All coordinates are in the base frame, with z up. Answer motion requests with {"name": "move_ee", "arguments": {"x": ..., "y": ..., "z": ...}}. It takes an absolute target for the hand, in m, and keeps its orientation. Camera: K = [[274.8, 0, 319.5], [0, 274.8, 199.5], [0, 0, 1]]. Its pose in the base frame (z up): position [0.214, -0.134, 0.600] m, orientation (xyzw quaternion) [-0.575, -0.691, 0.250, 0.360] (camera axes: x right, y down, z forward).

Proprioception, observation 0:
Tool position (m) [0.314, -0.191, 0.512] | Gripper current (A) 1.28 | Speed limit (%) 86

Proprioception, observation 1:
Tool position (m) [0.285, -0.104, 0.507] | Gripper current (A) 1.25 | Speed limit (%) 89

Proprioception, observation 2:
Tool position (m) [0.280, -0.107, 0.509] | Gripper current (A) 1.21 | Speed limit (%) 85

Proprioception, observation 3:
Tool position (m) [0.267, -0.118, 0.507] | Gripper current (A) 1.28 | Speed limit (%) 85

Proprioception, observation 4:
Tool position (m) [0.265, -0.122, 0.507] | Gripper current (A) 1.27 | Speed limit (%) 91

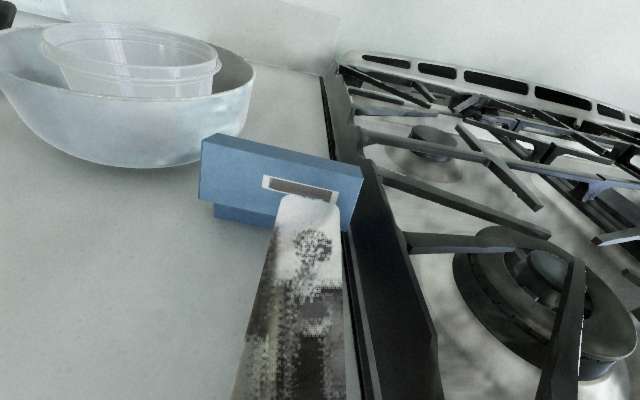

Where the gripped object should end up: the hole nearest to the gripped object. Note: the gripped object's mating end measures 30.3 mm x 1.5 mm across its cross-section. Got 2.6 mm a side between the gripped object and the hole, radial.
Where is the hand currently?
[0.265, -0.122, 0.507]

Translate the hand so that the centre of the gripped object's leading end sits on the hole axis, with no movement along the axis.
{"name": "move_ee", "arguments": {"x": 0.265, "y": -0.129, "z": 0.506}}

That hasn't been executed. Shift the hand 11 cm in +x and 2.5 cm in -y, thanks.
{"name": "move_ee", "arguments": {"x": 0.375, "y": -0.147, "z": 0.507}}
